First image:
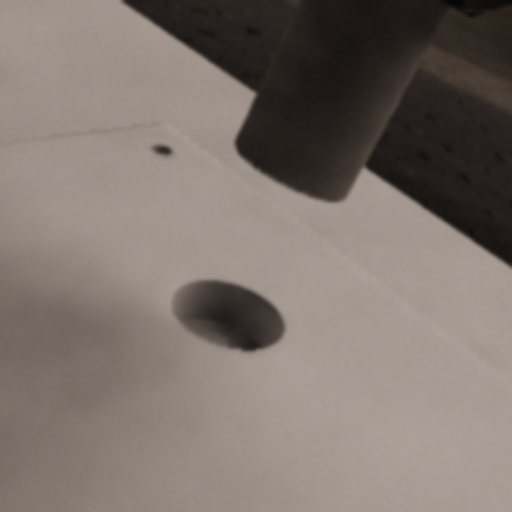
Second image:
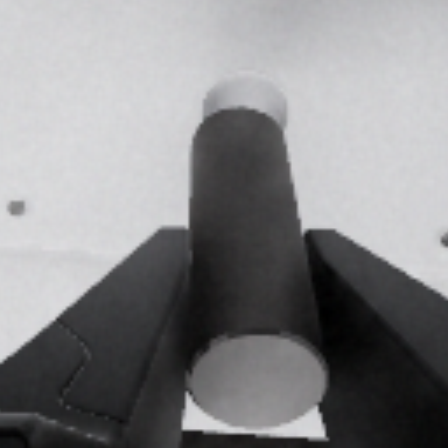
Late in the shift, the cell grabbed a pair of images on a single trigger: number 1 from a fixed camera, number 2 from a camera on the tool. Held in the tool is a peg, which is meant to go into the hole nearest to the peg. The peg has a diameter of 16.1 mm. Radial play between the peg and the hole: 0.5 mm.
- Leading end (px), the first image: (289, 172)
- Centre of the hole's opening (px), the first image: (228, 313)
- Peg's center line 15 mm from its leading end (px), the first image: (346, 59)
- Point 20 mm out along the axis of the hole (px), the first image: (267, 190)
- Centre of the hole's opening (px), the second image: (245, 114)
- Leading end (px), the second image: (238, 147)
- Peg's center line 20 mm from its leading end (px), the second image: (244, 221)
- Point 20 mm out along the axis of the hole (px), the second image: (254, 146)
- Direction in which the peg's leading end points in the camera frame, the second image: [0.02, -0.48, 0.88]
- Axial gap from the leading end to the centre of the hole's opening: 24.5 mm
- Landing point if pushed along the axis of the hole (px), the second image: (229, 107)
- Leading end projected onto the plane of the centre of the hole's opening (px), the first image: (237, 327)
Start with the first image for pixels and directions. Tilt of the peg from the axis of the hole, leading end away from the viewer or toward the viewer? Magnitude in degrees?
11° toward
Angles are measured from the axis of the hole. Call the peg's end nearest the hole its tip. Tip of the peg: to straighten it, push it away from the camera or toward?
Away
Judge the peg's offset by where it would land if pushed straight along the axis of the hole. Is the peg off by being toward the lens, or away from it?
Toward the lens, 2.9 mm.
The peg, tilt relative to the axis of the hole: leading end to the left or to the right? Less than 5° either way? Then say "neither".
Left
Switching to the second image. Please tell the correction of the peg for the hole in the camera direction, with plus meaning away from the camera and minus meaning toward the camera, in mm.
+2.1 mm
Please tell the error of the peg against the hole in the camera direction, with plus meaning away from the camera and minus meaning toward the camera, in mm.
-2.1 mm
